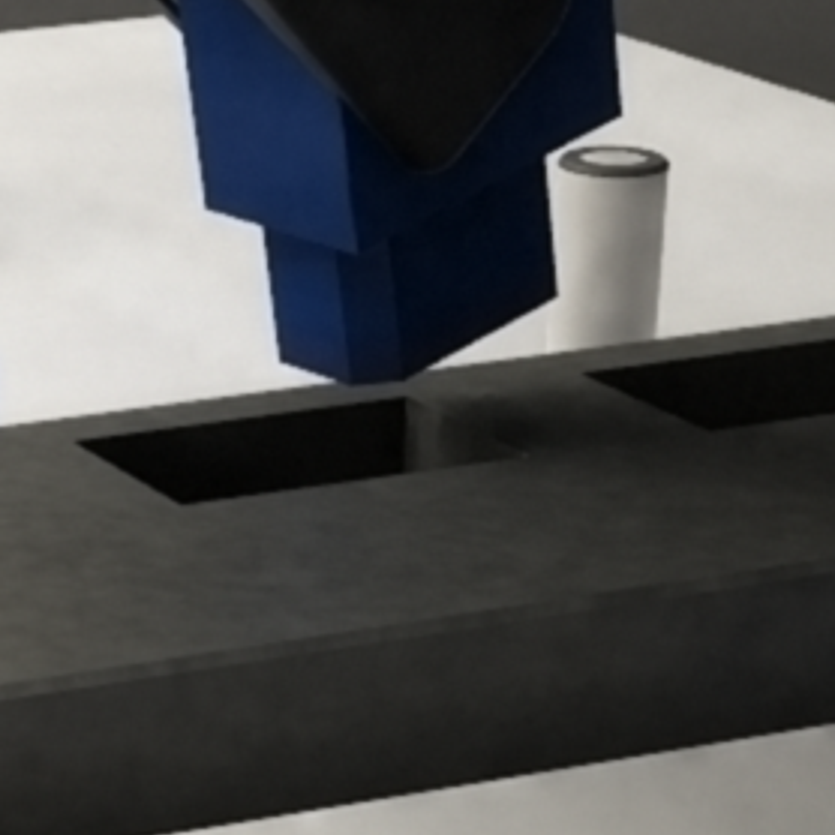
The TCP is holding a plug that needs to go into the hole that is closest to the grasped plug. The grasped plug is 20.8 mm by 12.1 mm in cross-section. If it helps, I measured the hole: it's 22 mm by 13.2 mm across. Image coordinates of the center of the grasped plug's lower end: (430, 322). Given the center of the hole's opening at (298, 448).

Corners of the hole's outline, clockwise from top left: (71, 441), (407, 396), (530, 456), (181, 505)
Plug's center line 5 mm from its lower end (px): (422, 243)
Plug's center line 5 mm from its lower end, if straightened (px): (435, 237)
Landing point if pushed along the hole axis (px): (425, 417)
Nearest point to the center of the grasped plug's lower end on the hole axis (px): (302, 352)
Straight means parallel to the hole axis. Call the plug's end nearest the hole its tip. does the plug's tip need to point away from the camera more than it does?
no
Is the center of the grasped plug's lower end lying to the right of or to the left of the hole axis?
Right
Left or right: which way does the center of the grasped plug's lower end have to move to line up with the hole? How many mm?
Left, 7.1 mm
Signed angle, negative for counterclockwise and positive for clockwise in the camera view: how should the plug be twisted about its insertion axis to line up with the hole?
14°
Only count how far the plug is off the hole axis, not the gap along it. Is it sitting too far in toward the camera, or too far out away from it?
Too far out away from it
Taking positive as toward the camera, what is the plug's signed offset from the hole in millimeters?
-7.1 mm
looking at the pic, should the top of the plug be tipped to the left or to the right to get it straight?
right
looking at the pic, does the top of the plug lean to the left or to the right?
left
